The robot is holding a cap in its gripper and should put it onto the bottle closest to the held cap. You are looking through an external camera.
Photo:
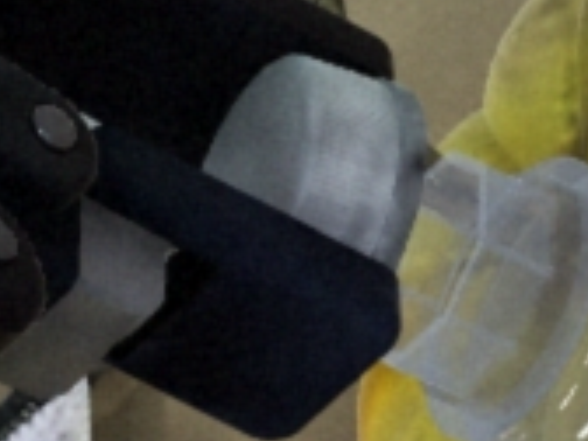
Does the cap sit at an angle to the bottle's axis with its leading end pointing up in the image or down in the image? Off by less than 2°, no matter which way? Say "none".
Up

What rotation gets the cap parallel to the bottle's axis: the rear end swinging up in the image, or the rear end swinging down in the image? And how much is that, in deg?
3.7° up

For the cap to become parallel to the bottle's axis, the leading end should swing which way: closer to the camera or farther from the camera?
Farther

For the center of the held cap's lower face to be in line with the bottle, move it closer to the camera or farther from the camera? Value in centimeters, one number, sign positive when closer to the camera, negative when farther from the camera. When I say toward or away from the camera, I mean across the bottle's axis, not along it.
0.1
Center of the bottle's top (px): (422, 257)
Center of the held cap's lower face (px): (354, 224)
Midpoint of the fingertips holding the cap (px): (339, 248)
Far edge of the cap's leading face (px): (305, 201)
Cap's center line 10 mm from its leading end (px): (266, 191)
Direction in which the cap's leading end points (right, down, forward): [0.87, 0.31, 0.37]
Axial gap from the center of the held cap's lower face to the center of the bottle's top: 0.8 cm
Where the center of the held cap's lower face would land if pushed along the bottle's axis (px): (420, 254)
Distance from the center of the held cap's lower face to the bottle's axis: 0.1 cm
